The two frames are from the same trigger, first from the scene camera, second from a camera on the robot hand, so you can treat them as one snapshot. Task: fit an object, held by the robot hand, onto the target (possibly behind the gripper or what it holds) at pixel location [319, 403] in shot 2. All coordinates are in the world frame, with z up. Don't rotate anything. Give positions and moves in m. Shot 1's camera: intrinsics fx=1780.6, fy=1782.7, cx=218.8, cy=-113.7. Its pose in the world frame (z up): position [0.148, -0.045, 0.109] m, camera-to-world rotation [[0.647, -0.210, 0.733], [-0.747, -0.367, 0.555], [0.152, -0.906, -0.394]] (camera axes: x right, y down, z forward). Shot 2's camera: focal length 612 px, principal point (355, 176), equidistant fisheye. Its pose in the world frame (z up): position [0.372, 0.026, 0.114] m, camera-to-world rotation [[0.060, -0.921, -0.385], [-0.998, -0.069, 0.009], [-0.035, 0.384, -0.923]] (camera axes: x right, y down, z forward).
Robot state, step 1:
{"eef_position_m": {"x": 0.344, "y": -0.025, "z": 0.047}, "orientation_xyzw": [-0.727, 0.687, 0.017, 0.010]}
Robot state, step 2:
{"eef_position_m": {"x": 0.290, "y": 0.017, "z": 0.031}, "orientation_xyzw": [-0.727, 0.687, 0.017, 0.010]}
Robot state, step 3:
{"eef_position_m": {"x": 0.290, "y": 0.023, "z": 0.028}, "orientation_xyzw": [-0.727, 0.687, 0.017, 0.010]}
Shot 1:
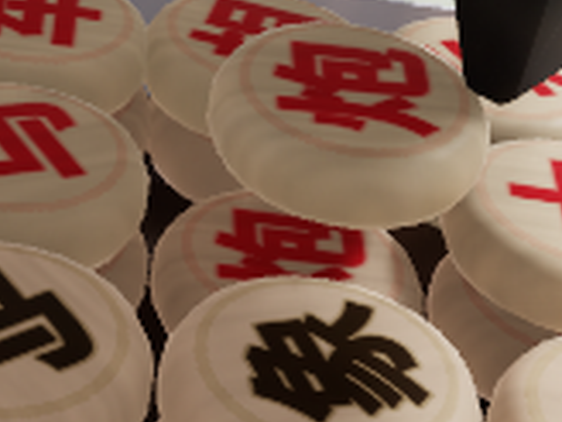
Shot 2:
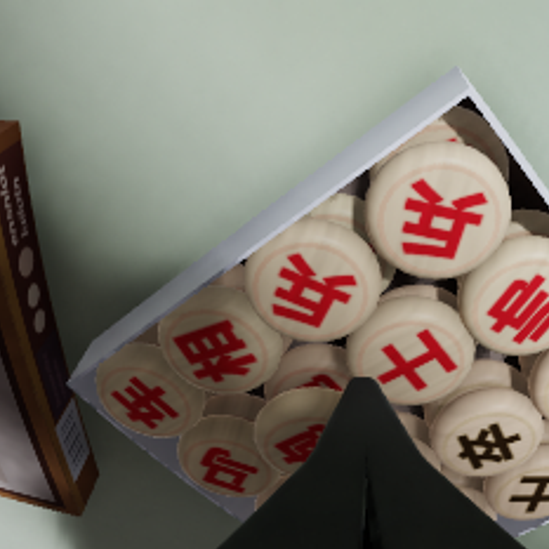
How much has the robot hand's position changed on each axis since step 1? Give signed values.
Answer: {"x": -0.054, "y": 0.048, "z": -0.019}
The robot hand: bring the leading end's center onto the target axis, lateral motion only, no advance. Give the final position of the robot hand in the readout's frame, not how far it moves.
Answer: {"x": 0.286, "y": 0.024, "z": 0.028}
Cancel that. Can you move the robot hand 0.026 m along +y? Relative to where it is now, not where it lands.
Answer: {"x": 0.000, "y": 0.026, "z": 0.000}
